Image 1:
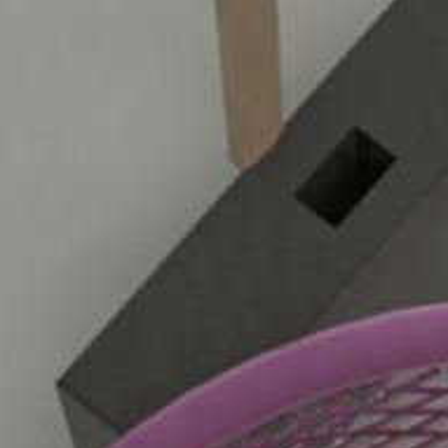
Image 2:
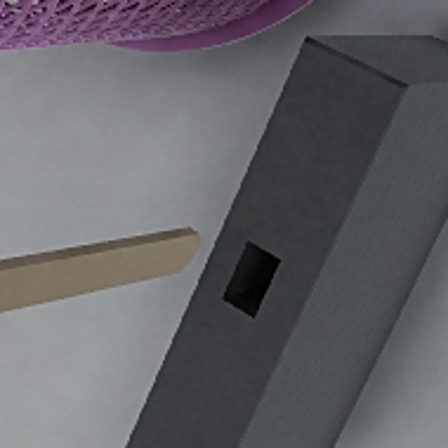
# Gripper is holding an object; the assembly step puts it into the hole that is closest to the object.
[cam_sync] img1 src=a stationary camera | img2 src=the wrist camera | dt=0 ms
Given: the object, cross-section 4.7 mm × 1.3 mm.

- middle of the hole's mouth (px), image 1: [345, 177]
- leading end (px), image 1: [256, 149]
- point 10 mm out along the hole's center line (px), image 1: [343, 138]
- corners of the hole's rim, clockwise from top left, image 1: [355, 124], [398, 158], [335, 229], [292, 195]
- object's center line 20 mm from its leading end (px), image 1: [251, 71]
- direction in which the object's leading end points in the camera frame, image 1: [0.05, 0.21, 0.98]
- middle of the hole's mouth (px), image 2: [251, 279]
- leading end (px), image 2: [191, 248]
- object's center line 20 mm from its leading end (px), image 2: [85, 269]
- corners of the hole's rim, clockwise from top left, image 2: [247, 240], [281, 259], [254, 318], [221, 298]
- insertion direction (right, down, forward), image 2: [0.59, -0.06, 0.81]
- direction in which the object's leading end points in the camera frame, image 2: [0.60, -0.04, 0.80]
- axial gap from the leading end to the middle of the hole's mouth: 24.4 mm
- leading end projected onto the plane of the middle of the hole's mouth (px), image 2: [288, 222]
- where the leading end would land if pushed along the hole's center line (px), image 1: [267, 242]
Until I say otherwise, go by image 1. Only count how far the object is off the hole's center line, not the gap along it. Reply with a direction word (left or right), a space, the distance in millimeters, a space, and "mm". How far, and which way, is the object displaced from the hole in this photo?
left 6.9 mm
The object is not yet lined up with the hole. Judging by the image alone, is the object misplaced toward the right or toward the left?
Toward the left
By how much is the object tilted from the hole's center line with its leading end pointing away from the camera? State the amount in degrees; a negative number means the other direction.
2
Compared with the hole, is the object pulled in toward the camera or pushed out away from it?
Pulled in
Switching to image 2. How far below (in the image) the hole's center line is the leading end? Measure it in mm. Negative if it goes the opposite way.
-5.1
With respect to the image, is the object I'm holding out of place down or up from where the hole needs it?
up
